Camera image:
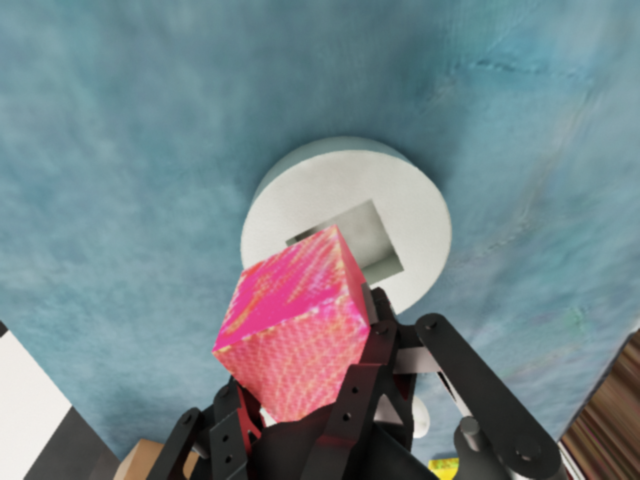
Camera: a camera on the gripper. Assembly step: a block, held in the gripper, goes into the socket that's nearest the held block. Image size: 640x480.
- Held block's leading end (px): (313,287)
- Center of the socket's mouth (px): (347,256)
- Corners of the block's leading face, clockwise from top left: (240,270), (335,222), (379,303), (294,340)
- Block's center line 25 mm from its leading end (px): (313,311)
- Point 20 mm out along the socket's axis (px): (351,272)
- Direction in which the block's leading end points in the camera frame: [-0.03, -0.43, 0.90]
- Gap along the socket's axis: 34.2 mm
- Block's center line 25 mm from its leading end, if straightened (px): (314,314)
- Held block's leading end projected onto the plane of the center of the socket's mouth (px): (311,258)

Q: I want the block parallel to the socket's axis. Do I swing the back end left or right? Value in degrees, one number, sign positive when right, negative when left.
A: 0.6

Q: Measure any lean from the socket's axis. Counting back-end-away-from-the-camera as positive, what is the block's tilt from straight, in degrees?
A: -5.2 degrees

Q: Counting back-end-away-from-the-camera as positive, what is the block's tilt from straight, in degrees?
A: -5.2 degrees

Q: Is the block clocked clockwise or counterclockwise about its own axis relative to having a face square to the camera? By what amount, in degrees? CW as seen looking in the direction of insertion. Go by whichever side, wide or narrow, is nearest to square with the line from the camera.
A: Counterclockwise, 27.4°
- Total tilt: 5.2°
